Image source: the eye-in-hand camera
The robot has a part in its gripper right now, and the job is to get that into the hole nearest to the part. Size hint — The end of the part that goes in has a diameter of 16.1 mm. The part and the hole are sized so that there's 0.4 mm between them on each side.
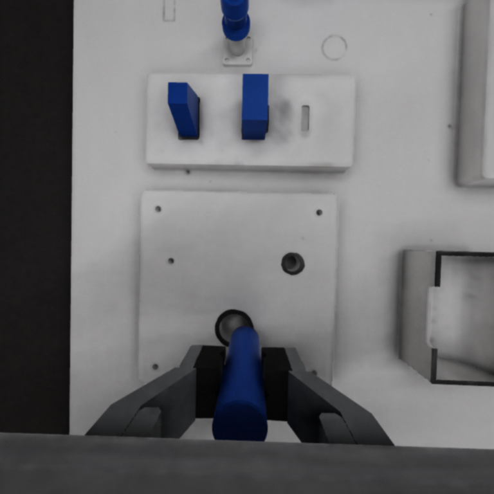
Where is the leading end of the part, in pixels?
(244, 339)
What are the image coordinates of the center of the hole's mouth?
(234, 328)
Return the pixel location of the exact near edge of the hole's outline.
(236, 313)
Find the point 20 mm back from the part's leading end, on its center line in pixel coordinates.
(243, 362)
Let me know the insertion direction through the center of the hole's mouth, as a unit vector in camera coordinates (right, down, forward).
[0.02, -0.01, 1.00]
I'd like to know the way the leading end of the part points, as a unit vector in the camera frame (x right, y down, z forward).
[0.01, 0.00, 1.00]
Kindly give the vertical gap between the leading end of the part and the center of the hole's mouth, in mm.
1.5
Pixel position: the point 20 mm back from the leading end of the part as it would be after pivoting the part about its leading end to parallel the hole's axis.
(243, 362)
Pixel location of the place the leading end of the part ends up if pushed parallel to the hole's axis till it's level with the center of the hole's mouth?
(244, 338)
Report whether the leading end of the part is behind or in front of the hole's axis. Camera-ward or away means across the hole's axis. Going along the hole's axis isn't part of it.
behind
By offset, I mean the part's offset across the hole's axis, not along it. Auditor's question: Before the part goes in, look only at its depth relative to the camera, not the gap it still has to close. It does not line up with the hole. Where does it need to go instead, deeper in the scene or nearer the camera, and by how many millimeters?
Nearer the camera, 4.5 mm
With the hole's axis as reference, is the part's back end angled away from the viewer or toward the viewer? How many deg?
0.7 deg toward
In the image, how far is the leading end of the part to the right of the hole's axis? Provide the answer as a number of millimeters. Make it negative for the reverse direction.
6.6
